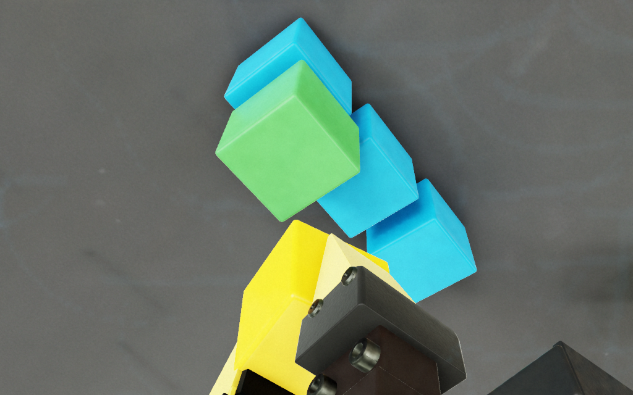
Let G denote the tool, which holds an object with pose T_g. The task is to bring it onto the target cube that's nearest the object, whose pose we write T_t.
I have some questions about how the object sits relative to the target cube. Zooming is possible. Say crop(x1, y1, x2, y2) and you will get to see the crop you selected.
crop(210, 60, 510, 360)
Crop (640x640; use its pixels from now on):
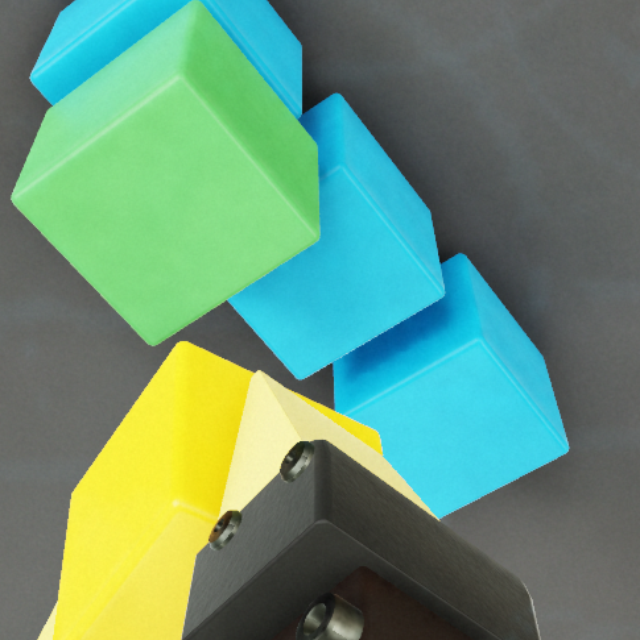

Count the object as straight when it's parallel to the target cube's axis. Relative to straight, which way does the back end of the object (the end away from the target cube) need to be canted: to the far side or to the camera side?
Camera side

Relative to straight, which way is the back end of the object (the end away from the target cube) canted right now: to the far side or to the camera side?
Far side

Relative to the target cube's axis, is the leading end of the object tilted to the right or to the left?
left

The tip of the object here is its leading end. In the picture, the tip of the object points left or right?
left

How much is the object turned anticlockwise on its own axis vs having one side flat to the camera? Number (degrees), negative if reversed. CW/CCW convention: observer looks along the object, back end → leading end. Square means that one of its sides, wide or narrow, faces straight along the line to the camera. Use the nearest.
-31

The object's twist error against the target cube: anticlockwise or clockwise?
The twist error is anticlockwise.

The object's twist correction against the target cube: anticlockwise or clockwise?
The twist correction is clockwise.
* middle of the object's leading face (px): [223, 462]
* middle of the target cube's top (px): [319, 279]
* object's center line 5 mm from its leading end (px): [223, 487]
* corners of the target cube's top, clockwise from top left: [189, 261], [342, 161], [449, 297], [298, 385]
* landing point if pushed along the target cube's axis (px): [238, 277]
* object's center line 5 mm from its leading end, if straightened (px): [221, 486]
